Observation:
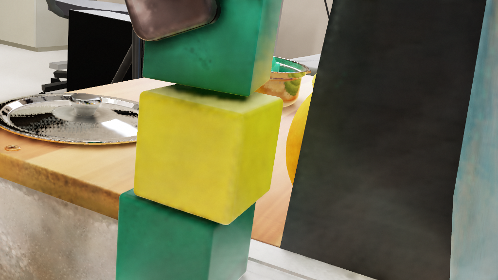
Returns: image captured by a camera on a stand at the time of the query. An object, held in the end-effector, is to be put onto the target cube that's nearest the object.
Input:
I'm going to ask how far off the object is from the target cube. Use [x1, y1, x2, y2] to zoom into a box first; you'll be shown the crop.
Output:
[70, 0, 330, 260]
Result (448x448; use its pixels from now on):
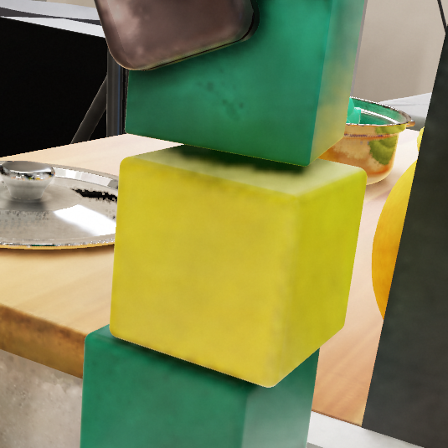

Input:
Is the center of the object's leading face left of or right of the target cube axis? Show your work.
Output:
Lower end at (242, 136), target cube at (251, 161)
Gap along the axis ≈ 1.7 mm
Pushed straight on, it lands at (241, 146)
Its miss has a component of 12.4 px left
Scale that way ≈ 6.24 px/mm
Offset = 12.4 / 6.24 = 2.0 mm
=> Left

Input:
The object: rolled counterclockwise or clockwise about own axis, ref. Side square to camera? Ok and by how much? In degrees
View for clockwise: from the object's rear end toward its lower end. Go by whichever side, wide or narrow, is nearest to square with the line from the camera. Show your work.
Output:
Across its lower end, its midline runs from (159, 121) to (327, 152)
Square to the camera, that would run from (153, 125) to (329, 147)
So it's rolled about 16° clockwise
=> Clockwise, 16 deg

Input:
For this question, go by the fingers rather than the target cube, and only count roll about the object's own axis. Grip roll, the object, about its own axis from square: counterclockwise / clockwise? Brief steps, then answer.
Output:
Across its lower end, its midline runs from (159, 121) to (327, 152)
Square in the fingers, that would run from (164, 120) to (325, 153)
So it's rolled about 7° counterclockwise
=> Counterclockwise

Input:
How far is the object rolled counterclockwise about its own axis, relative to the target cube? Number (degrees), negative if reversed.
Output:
+11

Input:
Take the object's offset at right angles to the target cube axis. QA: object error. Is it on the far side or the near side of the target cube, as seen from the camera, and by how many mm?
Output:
Far side, 10.1 mm

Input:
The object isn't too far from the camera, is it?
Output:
Yes, it is.
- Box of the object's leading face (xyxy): [122, 111, 343, 168]
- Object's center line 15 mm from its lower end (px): (252, 44)
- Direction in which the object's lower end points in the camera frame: [-0.14, 0.95, 0.30]
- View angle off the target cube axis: 78 deg
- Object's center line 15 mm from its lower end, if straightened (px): (253, 44)
